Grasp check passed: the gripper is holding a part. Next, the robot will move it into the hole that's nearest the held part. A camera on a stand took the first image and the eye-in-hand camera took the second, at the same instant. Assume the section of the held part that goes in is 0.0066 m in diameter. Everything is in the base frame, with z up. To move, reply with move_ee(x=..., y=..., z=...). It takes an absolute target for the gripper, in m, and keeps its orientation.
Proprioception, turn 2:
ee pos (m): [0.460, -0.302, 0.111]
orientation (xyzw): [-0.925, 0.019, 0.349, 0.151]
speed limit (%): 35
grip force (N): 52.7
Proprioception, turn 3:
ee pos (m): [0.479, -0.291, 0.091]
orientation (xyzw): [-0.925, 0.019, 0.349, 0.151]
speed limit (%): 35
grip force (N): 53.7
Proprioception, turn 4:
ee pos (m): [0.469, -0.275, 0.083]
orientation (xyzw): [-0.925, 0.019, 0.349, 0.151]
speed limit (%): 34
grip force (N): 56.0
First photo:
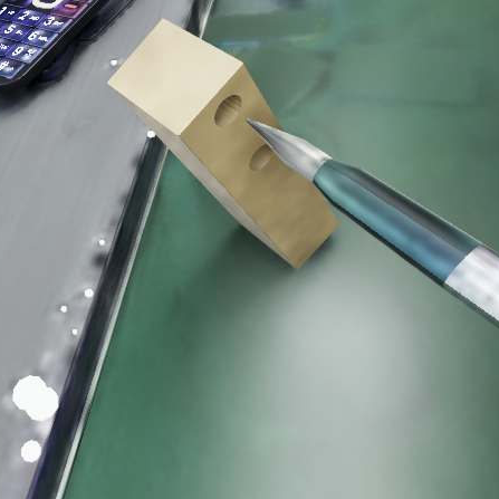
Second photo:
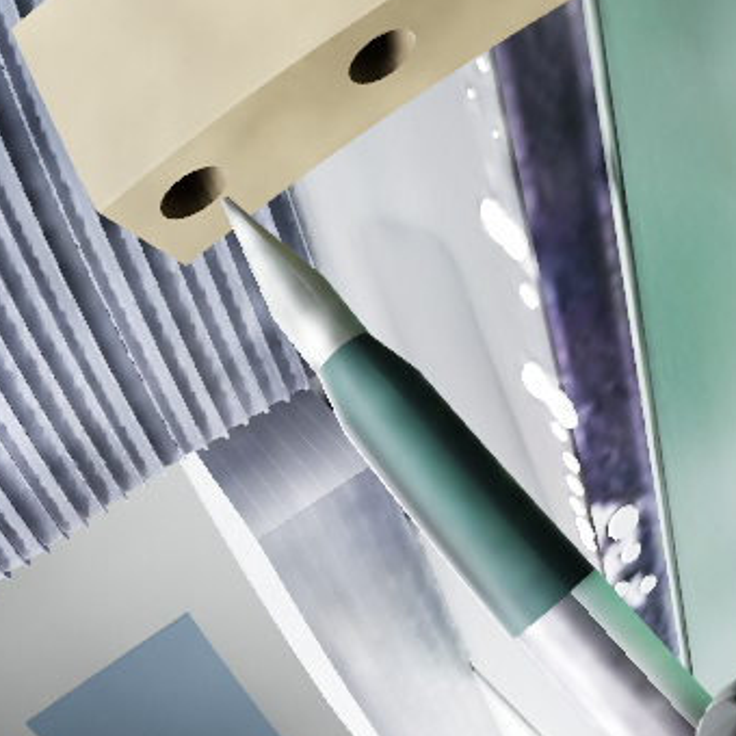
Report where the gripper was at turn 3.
[0.479, -0.291, 0.091]
